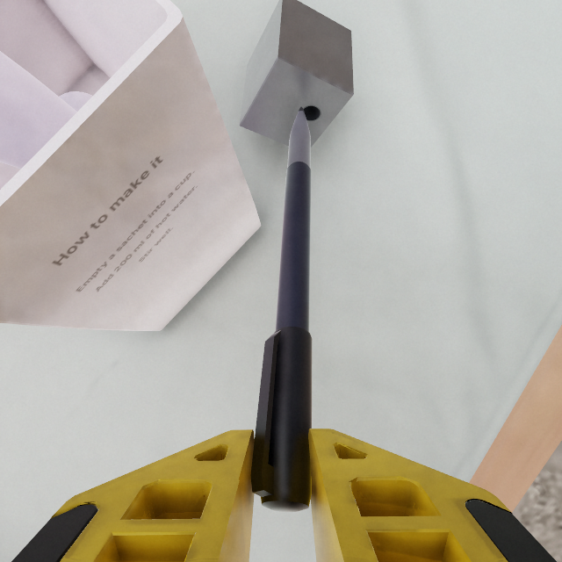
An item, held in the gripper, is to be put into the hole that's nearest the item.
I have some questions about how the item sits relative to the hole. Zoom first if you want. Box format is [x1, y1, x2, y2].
[240, 70, 350, 180]
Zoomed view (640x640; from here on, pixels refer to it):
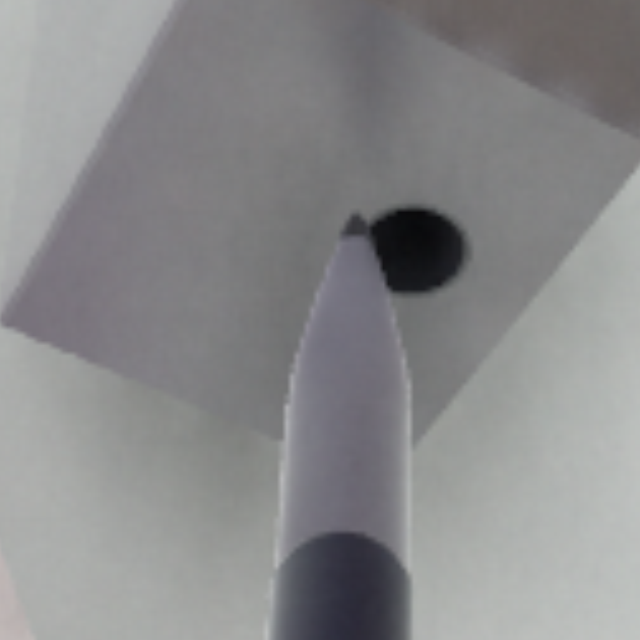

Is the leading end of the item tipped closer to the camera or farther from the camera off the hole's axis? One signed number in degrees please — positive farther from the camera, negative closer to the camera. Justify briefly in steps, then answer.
Leading end at [356, 216]
30 mm back along its center line: [344, 474]
If it were straight, that would be at [343, 544]
The difference has a component of 63.0 px closer to the camera
At about 11.06 px/mm, that's 63.0 / 11.06 = 5.7 mm
Its back end leans asin(5.7 / 30) = 11° that way, so its leading end points farther from the camera
Answer: 11

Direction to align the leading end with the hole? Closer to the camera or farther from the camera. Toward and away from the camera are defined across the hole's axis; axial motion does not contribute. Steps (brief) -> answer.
Leading end at [356, 216], hole at [412, 251]
Gap along the axis ≈ 2.9 mm
Pushed straight in, it lands at [357, 187]
Its miss has a component of 63.6 px closer to the camera
Scale that way ≈ 11.29 px/mm
Offset = 63.6 / 11.29 = 5.6 mm
Answer: farther
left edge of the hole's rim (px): [359, 250]
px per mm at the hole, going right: 13.7
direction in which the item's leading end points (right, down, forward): [0.05, -0.79, 0.61]
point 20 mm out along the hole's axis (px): [406, 458]
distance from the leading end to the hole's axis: 7.0 mm
